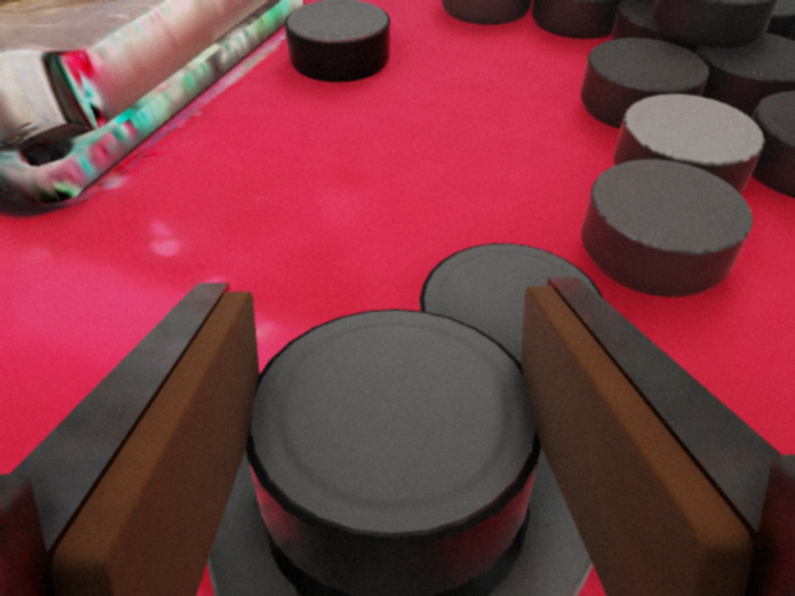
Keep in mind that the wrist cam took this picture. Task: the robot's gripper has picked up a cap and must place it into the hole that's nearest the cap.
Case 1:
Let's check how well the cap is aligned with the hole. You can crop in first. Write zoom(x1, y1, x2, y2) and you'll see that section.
zoom(190, 116, 670, 596)
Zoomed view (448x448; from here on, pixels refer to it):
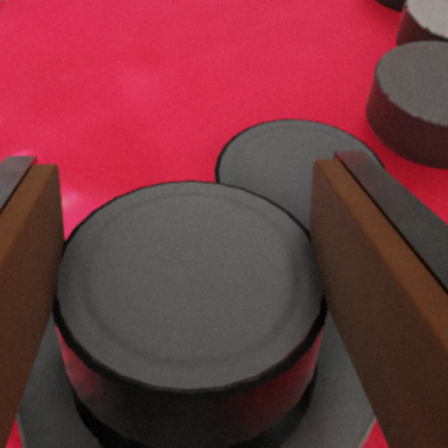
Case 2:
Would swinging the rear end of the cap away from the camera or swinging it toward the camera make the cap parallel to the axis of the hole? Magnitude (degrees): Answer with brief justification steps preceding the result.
If it were straight, the cap would be seen about 30° from end-on
It's seen about 35° from end-on
Its rear end leans 35 - 30 = 5° away from the camera, so its lower end points toward the camera
Answer: toward, 5 degrees
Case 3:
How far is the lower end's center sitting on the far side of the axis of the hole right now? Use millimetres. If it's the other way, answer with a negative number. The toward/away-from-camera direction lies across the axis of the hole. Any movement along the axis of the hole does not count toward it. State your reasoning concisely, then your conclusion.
Lower end at (190, 335), hole at (191, 347)
Gap along the axis ≈ 3.2 mm
Pushed straight in, it lands at (190, 346)
Its miss has a component of 1.1 px away from the camera
Scale that way ≈ 6.34 px/mm
Offset = 1.1 / 6.34 = 0.2 mm
Answer: 0.2
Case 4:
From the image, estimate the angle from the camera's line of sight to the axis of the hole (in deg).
29 degrees
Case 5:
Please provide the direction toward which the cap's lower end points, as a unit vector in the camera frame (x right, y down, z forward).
[0.00, 0.76, 0.65]
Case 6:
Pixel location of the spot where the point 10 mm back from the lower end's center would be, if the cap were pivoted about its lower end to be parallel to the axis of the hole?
(190, 294)
